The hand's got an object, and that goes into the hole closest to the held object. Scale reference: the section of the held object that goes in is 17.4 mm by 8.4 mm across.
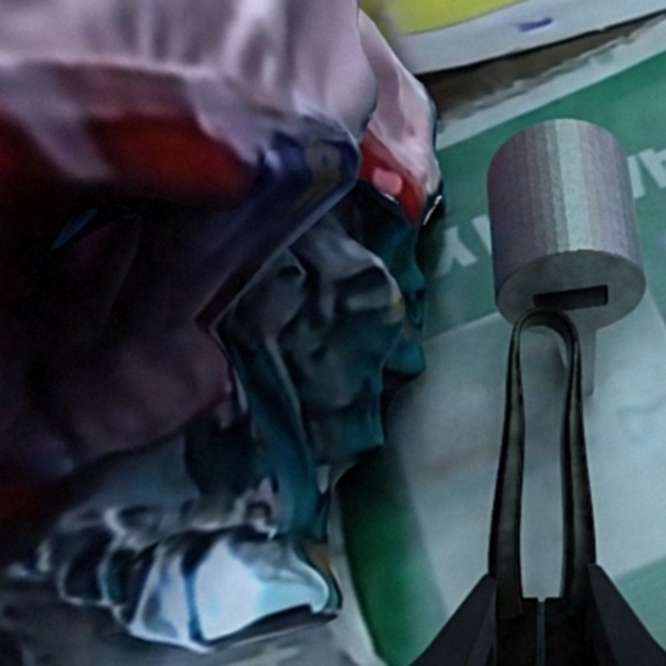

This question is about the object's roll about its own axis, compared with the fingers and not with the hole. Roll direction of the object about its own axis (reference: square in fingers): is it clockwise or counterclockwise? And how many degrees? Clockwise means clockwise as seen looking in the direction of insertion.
clockwise, 10 degrees

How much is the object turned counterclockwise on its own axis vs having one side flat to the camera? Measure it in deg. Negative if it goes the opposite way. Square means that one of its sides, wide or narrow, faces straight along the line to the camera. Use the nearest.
-9

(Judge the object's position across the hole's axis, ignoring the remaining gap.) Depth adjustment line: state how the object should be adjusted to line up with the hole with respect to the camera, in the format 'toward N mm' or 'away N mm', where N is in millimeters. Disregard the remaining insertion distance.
toward 1.5 mm

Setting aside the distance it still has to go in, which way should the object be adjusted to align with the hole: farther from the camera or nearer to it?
Nearer

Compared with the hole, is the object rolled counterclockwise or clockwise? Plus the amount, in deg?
clockwise, 17 degrees

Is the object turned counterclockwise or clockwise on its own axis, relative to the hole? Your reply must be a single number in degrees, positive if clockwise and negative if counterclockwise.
17

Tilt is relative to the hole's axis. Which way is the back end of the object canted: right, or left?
It's canted left.

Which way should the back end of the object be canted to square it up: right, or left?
It should be canted right.
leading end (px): (544, 313)
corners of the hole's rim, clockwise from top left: (531, 295), (608, 284), (608, 305), (537, 314)
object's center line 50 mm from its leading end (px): (542, 511)
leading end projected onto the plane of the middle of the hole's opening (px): (543, 306)
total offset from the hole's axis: 7.3 mm
